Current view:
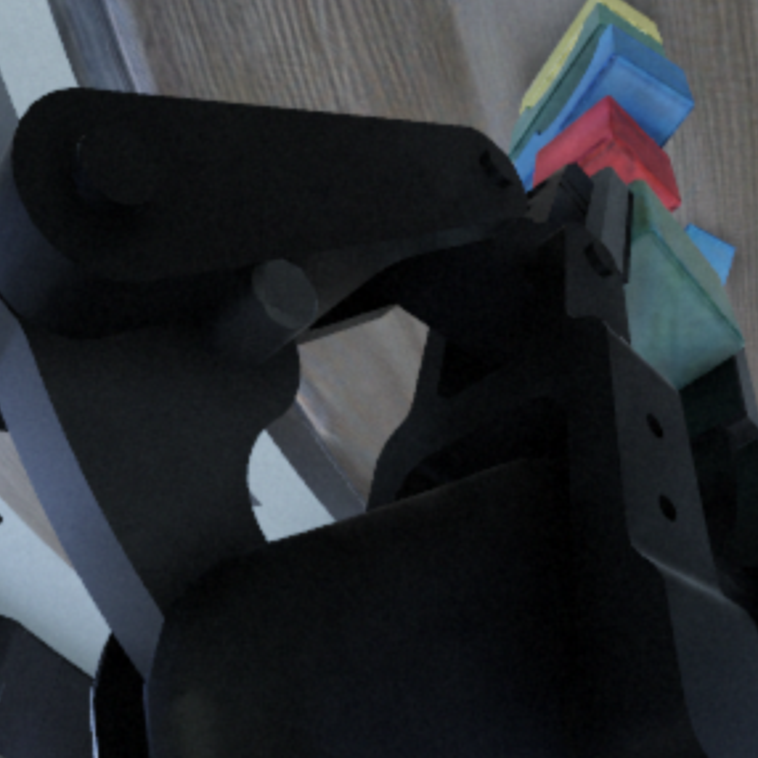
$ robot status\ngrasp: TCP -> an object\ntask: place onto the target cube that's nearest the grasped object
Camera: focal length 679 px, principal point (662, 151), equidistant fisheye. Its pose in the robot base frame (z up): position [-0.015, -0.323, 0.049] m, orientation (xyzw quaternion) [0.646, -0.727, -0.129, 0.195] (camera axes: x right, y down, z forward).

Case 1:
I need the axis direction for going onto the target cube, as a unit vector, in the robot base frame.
[0.00, 0.00, -1.00]
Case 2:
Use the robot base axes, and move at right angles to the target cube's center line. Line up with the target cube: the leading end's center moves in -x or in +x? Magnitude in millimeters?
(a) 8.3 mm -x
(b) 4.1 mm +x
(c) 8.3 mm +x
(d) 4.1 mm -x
a
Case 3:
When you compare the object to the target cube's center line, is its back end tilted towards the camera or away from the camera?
Towards
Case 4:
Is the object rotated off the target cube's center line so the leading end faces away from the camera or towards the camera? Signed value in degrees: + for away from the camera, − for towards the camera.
11.1
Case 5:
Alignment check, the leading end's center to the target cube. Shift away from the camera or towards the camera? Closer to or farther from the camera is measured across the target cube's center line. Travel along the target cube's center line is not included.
Away
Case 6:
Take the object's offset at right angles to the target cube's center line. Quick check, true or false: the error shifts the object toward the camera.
True
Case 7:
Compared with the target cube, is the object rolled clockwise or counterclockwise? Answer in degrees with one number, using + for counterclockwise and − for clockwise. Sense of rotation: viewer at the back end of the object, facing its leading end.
-5.2
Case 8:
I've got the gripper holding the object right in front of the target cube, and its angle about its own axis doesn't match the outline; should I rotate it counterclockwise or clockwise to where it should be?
Rotate it 5.2° counterclockwise.
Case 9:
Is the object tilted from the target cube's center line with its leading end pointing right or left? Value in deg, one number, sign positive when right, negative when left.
0.1
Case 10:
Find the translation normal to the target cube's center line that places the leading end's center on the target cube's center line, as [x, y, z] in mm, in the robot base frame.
[-8.3, 2.5, 0.0]
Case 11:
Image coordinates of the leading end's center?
(622, 268)
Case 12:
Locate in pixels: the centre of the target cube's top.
(607, 204)
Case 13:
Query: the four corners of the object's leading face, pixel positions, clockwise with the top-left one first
(521, 257), (641, 172), (722, 277), (606, 354)
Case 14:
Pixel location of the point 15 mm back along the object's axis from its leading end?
(627, 302)
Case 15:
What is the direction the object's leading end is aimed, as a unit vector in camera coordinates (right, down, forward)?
[-0.10, -0.26, 0.96]
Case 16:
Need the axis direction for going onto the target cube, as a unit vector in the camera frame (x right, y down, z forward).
[-0.12, -0.44, 0.89]
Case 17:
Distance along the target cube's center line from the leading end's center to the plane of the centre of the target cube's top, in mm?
40.7 mm
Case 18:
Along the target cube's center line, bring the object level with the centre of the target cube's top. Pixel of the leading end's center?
(612, 176)
